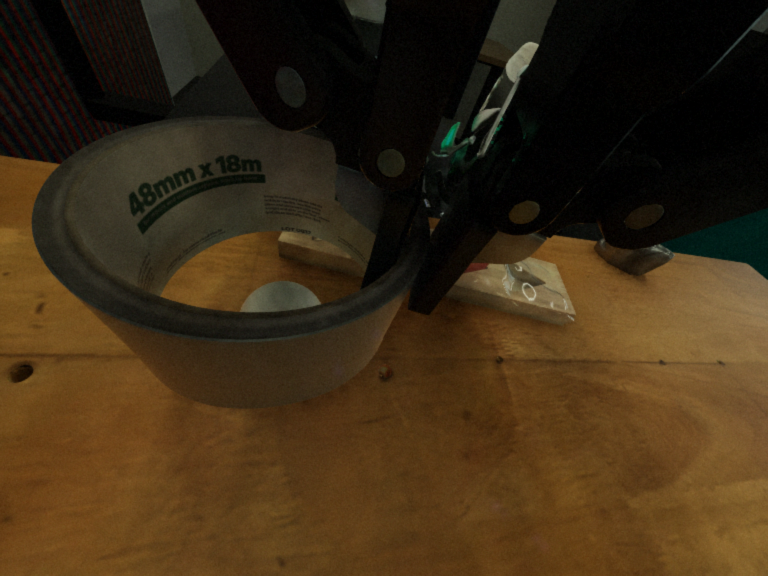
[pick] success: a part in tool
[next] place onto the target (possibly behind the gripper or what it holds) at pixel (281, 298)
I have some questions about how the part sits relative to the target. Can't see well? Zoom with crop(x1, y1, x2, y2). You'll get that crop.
crop(30, 150, 450, 570)
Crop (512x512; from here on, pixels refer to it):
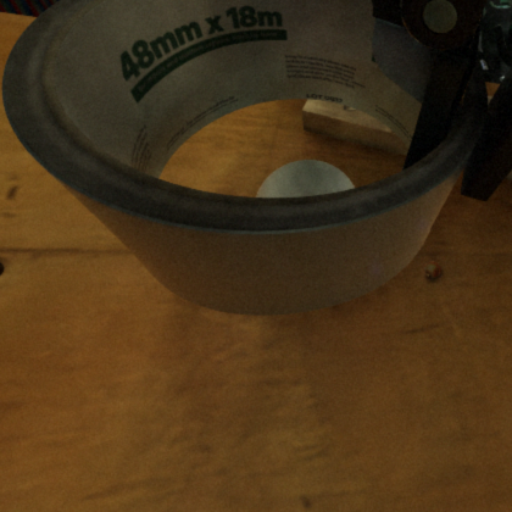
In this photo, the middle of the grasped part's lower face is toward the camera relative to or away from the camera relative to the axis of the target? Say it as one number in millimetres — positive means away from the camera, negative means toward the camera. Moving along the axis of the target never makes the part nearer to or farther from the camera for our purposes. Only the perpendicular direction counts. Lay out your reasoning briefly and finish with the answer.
Lower end at (302, 175), target at (307, 180)
Gap along the axis ≈ 9.5 mm
Pushed straight on, it lands at (303, 191)
Its miss has a component of 10.3 px toward the camera
Scale that way ≈ 2.29 px/mm
Offset = 10.3 / 2.29 = 4.5 mm
Answer: -4.5
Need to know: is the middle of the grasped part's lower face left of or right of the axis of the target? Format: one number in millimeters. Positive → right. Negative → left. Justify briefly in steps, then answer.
Lower end at (302, 175), target at (307, 180)
Gap along the axis ≈ 9.5 mm
Pushed straight on, it lands at (303, 191)
Its miss has a component of 4.0 px left
Scale that way ≈ 2.98 px/mm
Offset = 4.0 / 2.98 = 1.3 mm
Answer: -1.3
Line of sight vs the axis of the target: 36°
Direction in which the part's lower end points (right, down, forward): [-0.24, 0.61, 0.75]
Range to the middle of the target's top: 13.2 cm
